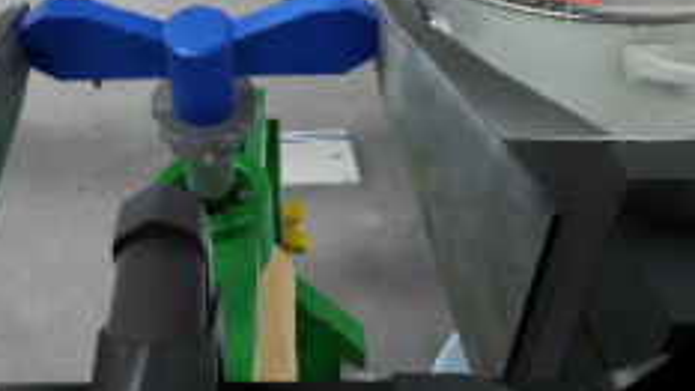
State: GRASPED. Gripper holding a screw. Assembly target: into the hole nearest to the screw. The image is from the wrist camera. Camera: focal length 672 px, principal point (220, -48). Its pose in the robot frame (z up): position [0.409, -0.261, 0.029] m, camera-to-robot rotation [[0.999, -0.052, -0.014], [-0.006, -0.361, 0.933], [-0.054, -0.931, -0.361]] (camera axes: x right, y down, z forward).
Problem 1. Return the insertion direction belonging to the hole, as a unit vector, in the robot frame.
[0.00, 0.00, -1.00]
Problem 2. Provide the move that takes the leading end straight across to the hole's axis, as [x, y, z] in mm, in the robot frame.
[-0.1, 2.0, 0.0]
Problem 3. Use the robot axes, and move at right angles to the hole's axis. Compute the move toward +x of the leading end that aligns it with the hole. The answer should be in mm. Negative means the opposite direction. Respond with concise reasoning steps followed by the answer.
Move to the right ≈ 0.1 mm, along [1.00, 0.06, 0.00]
Move away from the viewer ≈ 2.0 mm, along [-0.06, 1.00, 0.00]
x: 0.1 × 1.0 + 2.0 × -0.06 = 0.0 mm
Answer: 0.0
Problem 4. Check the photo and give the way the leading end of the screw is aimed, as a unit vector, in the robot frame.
[-0.01, 0.27, -0.96]
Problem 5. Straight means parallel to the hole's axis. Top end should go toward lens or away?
away
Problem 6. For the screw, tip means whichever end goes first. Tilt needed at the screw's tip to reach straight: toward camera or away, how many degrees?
Toward, 15°
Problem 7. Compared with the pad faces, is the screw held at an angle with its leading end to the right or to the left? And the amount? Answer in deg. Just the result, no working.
right, 1°
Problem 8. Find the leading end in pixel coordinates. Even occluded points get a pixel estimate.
(211, 181)
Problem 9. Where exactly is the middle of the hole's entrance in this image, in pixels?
(211, 184)
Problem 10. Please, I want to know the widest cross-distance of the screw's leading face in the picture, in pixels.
48 px
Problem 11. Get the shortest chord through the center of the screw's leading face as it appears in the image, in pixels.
41 px
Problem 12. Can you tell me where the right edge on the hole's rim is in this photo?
(251, 181)
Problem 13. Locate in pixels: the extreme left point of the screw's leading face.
(187, 183)
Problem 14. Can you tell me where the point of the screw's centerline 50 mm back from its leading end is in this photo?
(199, 35)
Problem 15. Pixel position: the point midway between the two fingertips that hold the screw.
(200, 17)
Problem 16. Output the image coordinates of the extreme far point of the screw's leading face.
(209, 161)
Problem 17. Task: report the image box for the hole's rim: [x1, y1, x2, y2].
[171, 159, 250, 213]
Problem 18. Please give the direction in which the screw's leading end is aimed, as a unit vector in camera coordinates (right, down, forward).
[0.04, 0.80, 0.60]
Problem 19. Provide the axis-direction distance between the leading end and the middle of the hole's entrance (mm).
2.7 mm
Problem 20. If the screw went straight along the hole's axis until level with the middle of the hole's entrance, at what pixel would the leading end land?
(211, 190)
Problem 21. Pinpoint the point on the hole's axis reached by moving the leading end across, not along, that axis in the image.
(210, 176)
